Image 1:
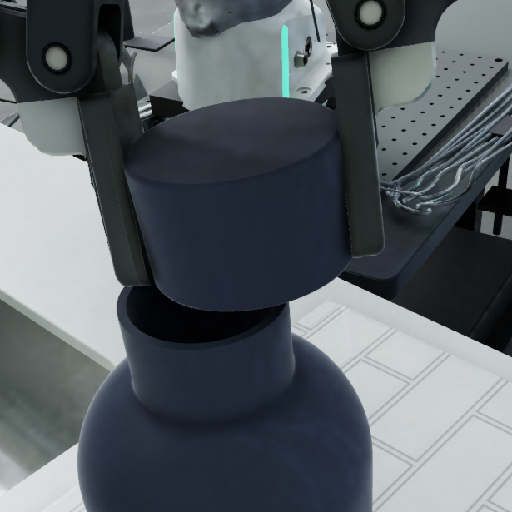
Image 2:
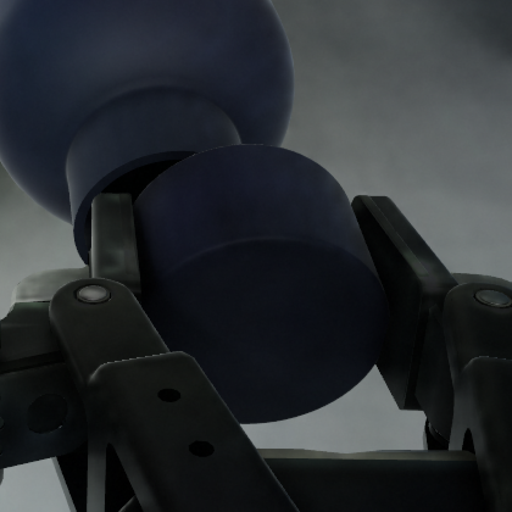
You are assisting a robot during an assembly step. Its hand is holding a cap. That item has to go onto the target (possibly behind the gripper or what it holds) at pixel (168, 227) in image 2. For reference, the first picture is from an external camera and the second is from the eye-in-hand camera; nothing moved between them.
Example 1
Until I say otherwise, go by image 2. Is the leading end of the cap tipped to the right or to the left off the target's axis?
right
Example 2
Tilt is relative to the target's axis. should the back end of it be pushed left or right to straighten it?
right
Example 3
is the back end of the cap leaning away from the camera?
no
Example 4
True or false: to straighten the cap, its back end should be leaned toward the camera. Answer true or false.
false
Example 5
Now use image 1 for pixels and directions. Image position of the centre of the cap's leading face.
(254, 257)
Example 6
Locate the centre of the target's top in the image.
(202, 295)
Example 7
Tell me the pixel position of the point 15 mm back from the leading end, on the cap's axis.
(241, 191)
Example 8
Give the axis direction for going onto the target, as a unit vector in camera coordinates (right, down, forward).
[0.07, 0.75, 0.66]
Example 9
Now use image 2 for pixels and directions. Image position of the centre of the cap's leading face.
(236, 237)
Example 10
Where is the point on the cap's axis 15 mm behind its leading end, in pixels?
(248, 292)
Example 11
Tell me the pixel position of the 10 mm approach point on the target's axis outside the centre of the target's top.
(176, 263)
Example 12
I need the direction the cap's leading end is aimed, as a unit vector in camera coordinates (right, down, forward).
[0.00, -0.56, 0.83]
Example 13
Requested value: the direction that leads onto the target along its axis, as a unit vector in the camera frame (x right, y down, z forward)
[-0.08, -0.61, 0.79]
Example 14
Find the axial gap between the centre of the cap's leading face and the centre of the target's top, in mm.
7 mm
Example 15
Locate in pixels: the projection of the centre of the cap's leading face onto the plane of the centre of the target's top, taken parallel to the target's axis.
(229, 213)
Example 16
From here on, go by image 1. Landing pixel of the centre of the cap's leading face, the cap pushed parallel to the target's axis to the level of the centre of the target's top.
(257, 285)
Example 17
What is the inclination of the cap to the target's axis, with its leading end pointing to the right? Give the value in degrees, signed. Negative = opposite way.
4
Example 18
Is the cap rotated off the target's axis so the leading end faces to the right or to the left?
right
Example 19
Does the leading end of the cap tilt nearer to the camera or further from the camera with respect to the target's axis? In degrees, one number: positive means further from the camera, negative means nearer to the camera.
-4
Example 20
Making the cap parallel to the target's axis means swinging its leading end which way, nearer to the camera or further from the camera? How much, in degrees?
further, 4°
